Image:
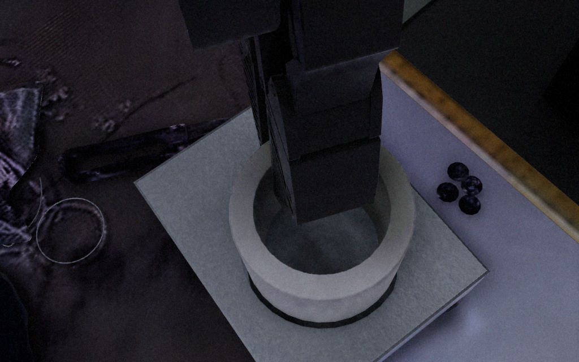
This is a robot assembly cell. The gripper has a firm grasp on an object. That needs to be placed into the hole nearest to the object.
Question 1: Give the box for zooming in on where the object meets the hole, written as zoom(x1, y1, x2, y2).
zoom(140, 22, 480, 362)
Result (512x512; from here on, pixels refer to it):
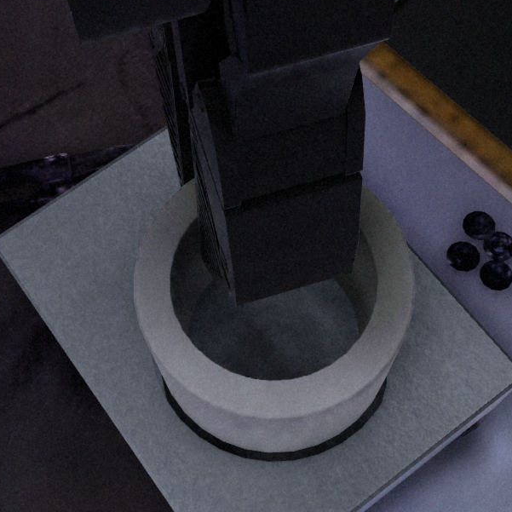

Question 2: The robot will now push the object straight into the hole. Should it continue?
Yes. It's lined up and straight, so push it straight in.

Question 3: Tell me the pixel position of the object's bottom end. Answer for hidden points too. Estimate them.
[273, 334]

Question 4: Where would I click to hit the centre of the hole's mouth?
[273, 336]

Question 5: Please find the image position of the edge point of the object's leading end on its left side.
[156, 334]

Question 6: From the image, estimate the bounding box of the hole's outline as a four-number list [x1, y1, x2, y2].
[151, 223, 398, 461]

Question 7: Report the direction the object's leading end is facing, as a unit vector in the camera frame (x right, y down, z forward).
[0.05, 0.38, 0.92]

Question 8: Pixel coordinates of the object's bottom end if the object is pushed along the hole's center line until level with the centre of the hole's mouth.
[273, 335]

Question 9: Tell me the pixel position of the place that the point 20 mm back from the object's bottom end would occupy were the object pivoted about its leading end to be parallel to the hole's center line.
[273, 311]

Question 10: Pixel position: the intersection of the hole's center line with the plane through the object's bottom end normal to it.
[273, 335]

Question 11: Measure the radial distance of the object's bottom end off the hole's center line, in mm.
0.2
